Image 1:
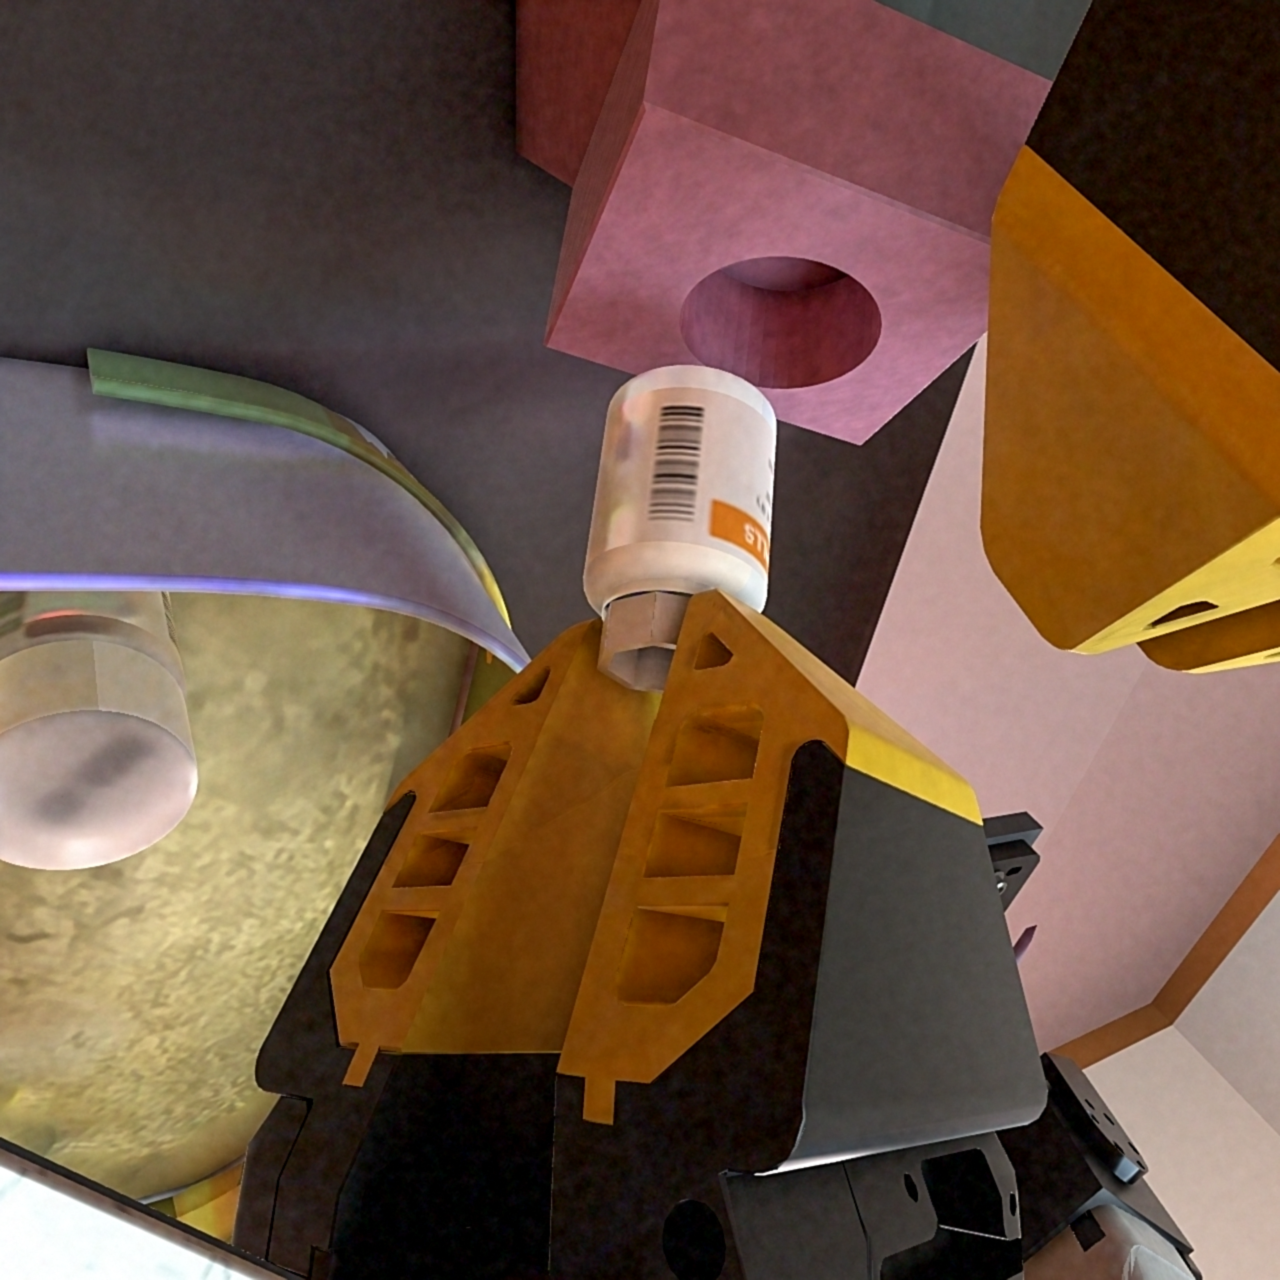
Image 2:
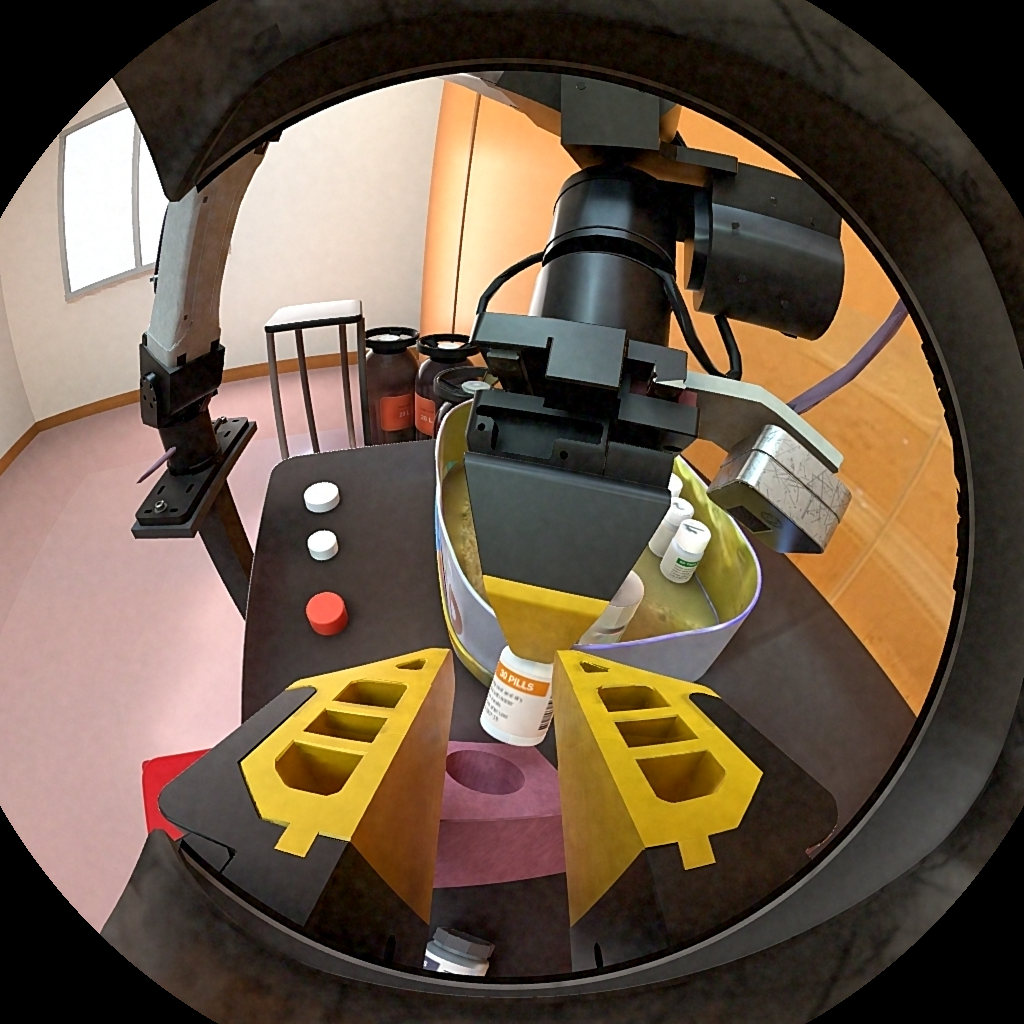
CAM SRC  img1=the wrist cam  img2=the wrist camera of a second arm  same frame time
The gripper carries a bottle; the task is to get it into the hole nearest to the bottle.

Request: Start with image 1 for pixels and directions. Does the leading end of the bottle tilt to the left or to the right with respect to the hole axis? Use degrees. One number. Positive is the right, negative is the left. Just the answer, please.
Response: -1.2
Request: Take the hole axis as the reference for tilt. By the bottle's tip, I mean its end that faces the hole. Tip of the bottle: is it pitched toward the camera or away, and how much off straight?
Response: Away, 3.8°
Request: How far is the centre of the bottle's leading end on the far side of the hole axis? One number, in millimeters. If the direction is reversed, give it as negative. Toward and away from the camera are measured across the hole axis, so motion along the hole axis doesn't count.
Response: 2.9
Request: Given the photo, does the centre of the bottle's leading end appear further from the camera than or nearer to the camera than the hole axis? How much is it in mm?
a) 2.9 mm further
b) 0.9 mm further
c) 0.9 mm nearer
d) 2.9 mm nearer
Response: a
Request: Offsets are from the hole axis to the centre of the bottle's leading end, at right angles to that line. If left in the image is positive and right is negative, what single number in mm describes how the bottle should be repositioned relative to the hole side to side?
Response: -11.7 mm
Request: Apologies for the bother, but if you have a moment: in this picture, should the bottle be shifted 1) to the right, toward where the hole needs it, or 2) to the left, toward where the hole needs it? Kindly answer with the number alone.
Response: 1
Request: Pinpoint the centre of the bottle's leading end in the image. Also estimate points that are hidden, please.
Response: (692,417)
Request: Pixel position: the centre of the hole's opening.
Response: (778,328)
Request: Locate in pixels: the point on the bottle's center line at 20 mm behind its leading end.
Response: (680,530)
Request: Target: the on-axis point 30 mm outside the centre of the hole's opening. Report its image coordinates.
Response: (763,500)
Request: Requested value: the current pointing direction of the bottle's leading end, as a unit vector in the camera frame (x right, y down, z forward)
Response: [0.11, -0.91, 0.41]
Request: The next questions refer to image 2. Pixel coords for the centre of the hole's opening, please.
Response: (484,770)
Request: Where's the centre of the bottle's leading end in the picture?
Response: (511,729)
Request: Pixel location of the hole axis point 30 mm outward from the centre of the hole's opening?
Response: (505,702)
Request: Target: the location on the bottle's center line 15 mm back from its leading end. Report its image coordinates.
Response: (523,697)
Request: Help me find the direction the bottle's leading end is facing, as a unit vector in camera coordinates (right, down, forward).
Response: [-0.29, 0.96, -0.03]
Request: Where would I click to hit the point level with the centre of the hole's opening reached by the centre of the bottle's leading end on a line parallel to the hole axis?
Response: (501,761)
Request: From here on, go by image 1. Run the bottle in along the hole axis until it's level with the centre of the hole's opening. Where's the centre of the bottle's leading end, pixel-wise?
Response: (702,334)
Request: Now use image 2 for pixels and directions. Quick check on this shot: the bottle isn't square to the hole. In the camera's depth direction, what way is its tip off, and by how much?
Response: Away from the camera, 3.3°
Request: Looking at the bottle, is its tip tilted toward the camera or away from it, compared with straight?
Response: away
